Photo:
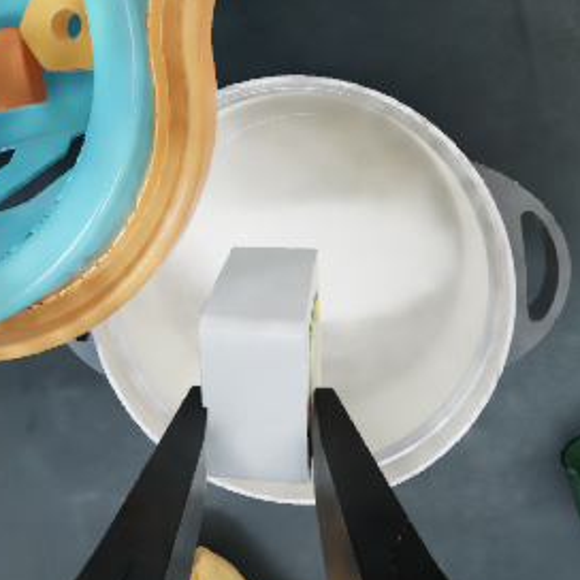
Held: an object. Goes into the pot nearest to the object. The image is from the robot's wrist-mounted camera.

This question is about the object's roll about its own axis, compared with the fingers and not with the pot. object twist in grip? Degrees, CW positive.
-4.0°

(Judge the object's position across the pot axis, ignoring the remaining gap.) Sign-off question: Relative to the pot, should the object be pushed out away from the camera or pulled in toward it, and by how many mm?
In toward the camera, 3 mm

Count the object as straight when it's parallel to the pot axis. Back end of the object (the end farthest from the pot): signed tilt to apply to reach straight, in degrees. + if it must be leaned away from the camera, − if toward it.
-11.3°

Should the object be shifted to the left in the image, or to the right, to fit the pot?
It should be shifted to the right.
